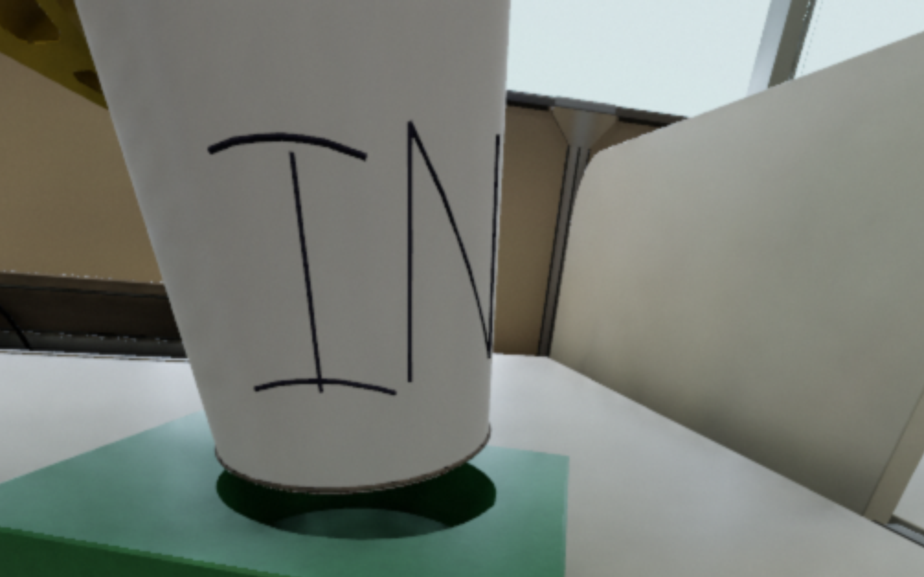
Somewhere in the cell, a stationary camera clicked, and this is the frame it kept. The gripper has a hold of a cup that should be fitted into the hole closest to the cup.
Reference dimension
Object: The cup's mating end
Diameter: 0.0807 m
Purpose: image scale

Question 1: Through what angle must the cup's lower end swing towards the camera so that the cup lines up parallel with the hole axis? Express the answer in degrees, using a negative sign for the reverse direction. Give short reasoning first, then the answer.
If it were straight, the cup would be seen about 74° from end-on
It's seen about 69° from end-on
Its upper end leans 74 - 69 = 5° nearer to the camera, so its lower end points further from the camera
=> +5
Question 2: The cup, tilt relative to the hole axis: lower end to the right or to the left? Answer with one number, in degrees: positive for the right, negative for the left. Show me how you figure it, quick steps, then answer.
Lower end at (357, 436)
50 mm back along its center line: (332, 239)
If it were straight, that would be at (355, 239)
The difference has a component of 22.4 px to the left
At about 4.1 px/mm, that's 22.4 / 4.1 = 5.5 mm
Its upper end leans asin(5.5 / 50) = 6° that way, so its lower end points to the right
=> +6
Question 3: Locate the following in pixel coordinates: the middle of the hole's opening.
(362, 480)
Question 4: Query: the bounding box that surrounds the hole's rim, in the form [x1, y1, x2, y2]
[216, 440, 495, 538]
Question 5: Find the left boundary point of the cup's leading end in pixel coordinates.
(219, 445)
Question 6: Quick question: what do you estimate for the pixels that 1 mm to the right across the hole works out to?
3.2
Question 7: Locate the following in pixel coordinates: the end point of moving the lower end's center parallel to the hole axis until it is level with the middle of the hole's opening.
(357, 479)
